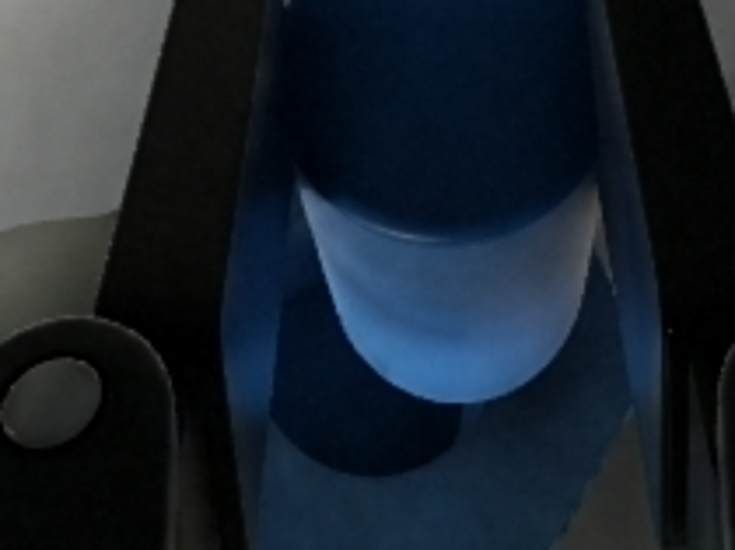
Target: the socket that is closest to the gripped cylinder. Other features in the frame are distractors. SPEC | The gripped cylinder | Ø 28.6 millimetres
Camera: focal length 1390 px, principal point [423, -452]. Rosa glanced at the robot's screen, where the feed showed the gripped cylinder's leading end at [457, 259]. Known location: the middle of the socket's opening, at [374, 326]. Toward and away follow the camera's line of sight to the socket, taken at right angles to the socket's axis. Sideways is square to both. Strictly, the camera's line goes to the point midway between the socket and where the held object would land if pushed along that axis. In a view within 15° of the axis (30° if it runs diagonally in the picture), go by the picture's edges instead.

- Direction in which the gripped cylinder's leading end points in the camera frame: [0.04, 0.67, 0.74]
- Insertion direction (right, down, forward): [-0.11, 0.68, 0.73]
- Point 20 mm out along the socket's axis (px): [390, 275]
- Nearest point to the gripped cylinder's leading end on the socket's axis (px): [383, 299]
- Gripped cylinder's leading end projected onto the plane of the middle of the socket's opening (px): [445, 287]
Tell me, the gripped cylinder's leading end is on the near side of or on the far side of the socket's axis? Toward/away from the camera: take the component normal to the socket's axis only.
Far side
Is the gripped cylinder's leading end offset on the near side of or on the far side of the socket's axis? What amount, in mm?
7.1 mm to the far side
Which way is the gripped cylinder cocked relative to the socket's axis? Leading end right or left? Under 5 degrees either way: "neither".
Right
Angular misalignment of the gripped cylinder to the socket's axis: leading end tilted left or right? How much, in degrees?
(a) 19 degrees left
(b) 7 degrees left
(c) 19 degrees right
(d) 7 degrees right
d
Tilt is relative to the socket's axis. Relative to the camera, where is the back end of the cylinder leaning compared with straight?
Toward the camera
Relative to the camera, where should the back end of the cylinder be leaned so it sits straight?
Away from the camera
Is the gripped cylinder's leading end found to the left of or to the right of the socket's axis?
Right
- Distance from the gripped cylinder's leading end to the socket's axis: 9.4 mm
